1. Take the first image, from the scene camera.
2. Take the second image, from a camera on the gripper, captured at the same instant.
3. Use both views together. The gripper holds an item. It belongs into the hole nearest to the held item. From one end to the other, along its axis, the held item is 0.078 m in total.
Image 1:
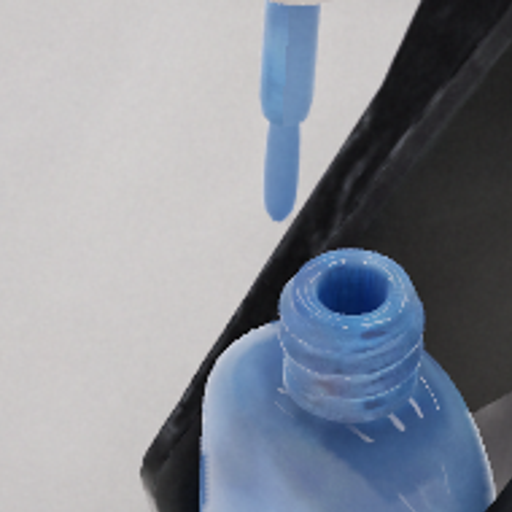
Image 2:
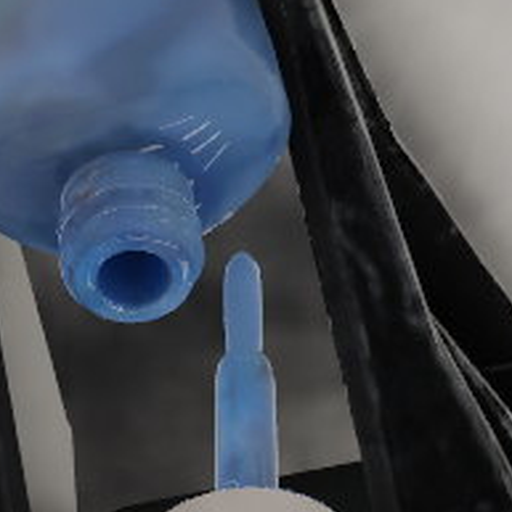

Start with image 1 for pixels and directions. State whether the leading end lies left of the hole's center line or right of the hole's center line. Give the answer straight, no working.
Left
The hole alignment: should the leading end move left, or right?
Right
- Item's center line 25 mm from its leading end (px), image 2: [246, 470]
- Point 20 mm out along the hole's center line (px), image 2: [150, 442]
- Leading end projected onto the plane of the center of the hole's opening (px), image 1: [277, 232]
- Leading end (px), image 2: [241, 258]
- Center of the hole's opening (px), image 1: [352, 289]
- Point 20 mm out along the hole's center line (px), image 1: [355, 116]
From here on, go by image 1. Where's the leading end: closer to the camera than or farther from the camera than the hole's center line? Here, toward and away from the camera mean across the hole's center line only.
Farther
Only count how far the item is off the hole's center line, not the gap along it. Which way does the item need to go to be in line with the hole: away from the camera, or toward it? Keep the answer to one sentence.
It needs to go toward the camera.
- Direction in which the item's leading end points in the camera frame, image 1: [-0.07, 0.65, 0.76]
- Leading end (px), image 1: [278, 216]
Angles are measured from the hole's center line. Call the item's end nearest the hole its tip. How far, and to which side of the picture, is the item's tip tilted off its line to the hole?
2° to the left
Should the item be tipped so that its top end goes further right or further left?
left
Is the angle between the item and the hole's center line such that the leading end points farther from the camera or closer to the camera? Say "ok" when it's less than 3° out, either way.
Farther
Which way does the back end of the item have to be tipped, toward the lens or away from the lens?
Away from the lens
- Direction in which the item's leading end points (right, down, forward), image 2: [-0.06, -0.67, 0.74]
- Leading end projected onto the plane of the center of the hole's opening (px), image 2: [239, 244]
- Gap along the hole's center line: 1.9 mm
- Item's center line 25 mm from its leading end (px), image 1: [291, 15]
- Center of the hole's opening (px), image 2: [133, 279]
